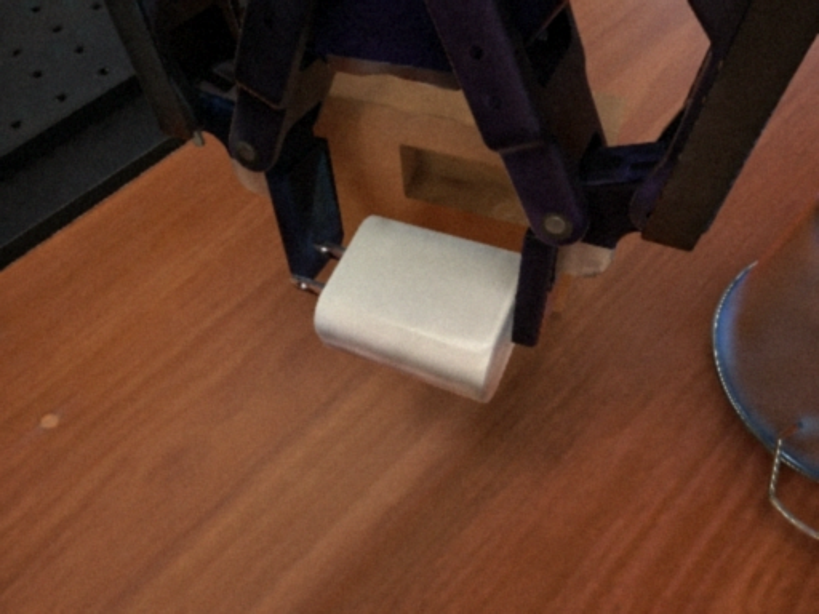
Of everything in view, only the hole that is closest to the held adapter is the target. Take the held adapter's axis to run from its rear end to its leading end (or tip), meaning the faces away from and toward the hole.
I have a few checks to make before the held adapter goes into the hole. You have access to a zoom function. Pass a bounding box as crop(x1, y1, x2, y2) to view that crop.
crop(320, 40, 710, 430)
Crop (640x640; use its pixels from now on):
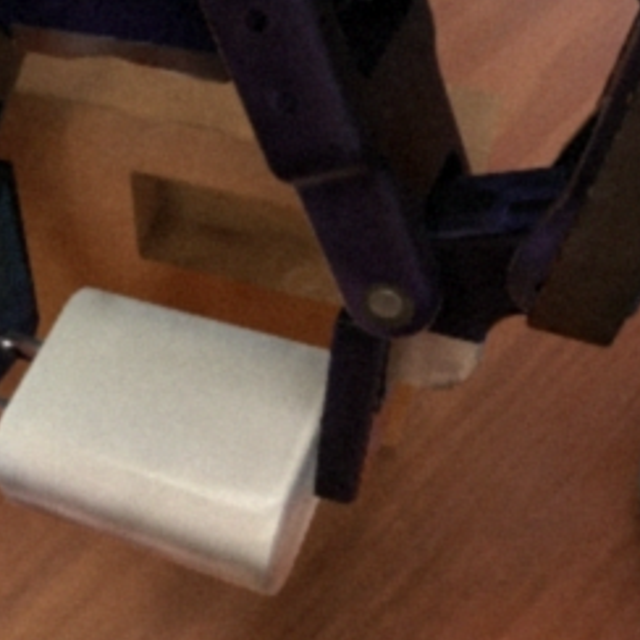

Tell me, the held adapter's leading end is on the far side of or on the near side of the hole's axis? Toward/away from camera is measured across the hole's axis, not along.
Near side

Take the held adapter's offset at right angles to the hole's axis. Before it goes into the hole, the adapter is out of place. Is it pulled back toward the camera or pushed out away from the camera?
Pulled back

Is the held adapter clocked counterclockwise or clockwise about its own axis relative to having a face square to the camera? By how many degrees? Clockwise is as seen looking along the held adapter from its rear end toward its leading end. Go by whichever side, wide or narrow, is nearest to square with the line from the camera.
20 degrees counterclockwise

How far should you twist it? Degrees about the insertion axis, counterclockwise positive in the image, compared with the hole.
-6

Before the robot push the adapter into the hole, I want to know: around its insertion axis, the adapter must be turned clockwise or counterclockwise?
Clockwise

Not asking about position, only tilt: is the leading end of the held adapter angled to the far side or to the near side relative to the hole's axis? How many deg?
2 degrees to the near side

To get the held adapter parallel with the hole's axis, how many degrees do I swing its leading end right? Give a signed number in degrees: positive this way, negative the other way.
-5

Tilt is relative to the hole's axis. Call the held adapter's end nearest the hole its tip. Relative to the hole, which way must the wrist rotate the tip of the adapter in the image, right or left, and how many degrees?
Left, 5 degrees
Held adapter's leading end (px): [222, 340]
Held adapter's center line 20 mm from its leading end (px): [175, 436]
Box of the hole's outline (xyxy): [129, 169, 404, 315]
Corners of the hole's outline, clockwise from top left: [129, 169], [404, 229], [382, 315], [138, 257]
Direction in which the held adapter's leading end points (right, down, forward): [0.41, -0.82, 0.40]
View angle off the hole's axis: 52 degrees
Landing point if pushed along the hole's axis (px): [259, 237]
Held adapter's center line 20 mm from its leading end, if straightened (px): [186, 439]
